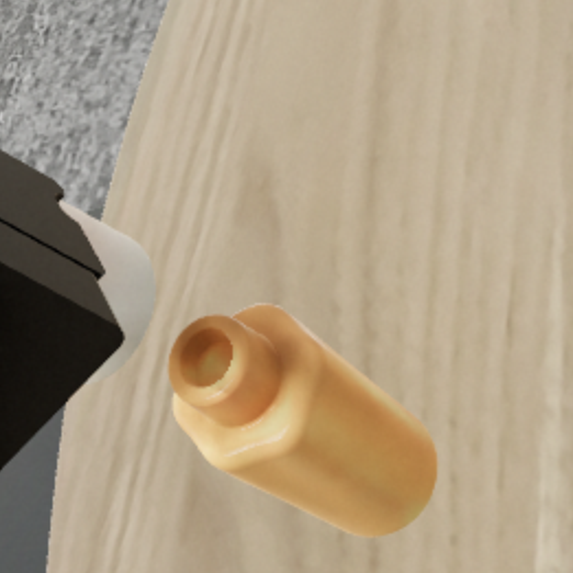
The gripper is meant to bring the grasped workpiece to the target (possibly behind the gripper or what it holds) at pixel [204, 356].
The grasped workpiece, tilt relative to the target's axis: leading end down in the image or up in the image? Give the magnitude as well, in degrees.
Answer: up, 5°
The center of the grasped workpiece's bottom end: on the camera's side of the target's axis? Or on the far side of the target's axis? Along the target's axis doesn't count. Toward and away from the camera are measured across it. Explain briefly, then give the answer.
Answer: Leading end at (97, 308), target at (204, 356)
Gap along the axis ≈ 11.2 mm
Pushed straight on, it lands at (166, 354)
Its miss has a component of 34.1 px away from the camera
Scale that way ≈ 6.87 px/mm
Offset = 34.1 / 6.87 = 5.0 mm
Answer: far side
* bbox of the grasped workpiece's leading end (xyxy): [42, 235, 157, 385]
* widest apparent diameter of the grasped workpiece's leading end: 156 px
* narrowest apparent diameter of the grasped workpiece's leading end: 105 px
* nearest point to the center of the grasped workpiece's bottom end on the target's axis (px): (134, 310)
